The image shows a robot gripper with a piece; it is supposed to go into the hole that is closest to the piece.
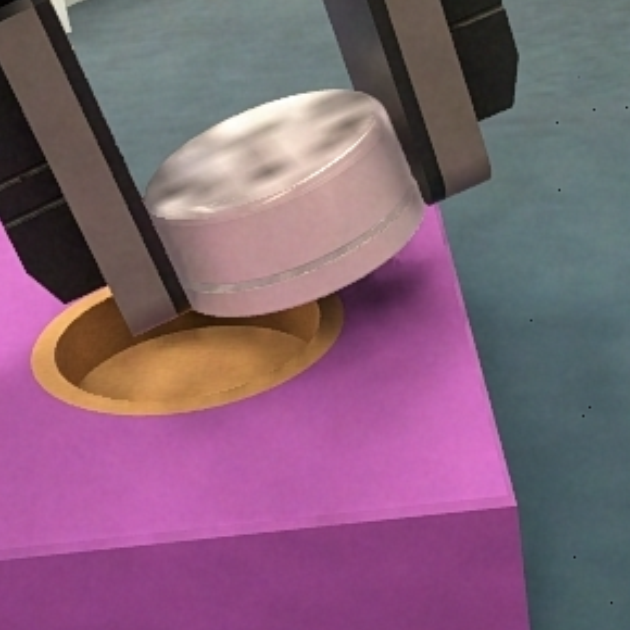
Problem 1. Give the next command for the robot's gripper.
Tilt the piece's top 12° right, pivoting on its leading end. Shift the piece 13.6 mm left. Then guide it straight in.
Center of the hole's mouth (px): (186, 331)
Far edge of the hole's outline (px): (181, 274)
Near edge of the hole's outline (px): (191, 397)
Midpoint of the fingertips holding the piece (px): (269, 173)
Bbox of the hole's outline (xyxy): [54, 270, 319, 401]
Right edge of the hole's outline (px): (319, 309)
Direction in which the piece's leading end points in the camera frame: [0.38, 0.86, 0.34]
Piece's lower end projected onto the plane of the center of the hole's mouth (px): (309, 309)
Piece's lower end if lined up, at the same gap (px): (174, 268)
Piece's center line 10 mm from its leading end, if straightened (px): (286, 159)
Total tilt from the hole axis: 12°
